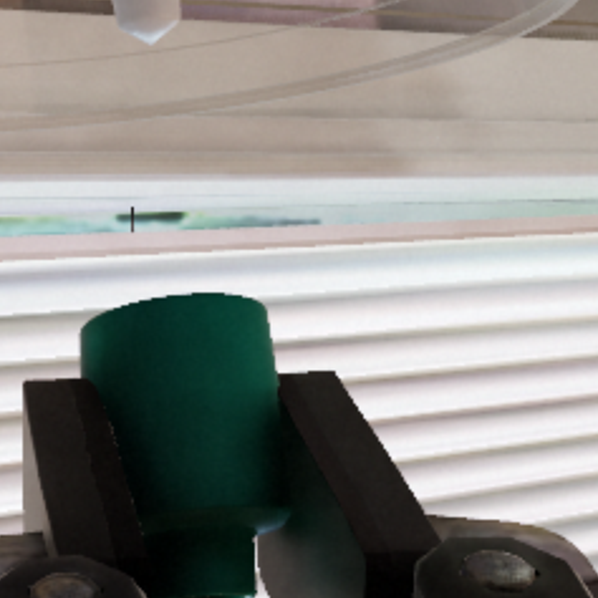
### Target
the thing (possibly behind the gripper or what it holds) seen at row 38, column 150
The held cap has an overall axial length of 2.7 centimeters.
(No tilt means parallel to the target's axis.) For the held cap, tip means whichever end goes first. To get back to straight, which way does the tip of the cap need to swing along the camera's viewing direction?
Toward the camera
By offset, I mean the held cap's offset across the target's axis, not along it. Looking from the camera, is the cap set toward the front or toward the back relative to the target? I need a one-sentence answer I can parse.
It is set toward the back.
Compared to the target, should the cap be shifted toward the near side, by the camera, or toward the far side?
Toward the near side, 5.4 mm.
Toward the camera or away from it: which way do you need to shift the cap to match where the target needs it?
Toward
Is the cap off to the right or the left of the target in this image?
The left
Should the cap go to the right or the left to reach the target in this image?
The right
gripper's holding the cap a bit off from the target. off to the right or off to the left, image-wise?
to the left
